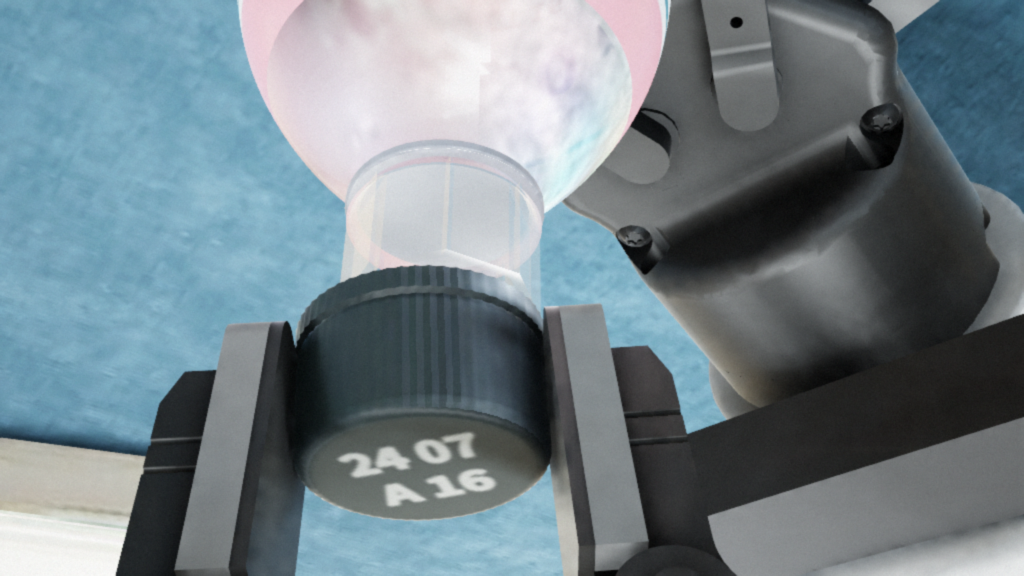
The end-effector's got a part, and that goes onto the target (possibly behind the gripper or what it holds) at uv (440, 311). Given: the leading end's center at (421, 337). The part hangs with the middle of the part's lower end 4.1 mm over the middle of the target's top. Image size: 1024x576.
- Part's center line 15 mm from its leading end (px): (423, 443)
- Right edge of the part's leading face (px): (544, 336)
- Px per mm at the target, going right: 7.8
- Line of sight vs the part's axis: 57°
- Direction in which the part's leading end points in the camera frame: [-0.06, -0.82, 0.57]
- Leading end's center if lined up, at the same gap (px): (438, 338)
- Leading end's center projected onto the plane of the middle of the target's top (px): (422, 310)

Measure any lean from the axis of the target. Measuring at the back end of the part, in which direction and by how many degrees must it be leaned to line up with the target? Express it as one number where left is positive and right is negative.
+4°

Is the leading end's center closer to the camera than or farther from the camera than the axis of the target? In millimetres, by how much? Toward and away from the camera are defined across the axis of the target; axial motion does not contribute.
0 mm

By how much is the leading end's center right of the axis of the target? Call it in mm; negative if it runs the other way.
-2

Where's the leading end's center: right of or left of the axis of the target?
Left

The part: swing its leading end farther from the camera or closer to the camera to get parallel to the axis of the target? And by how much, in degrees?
Farther, 1°
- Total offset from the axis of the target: 2 mm
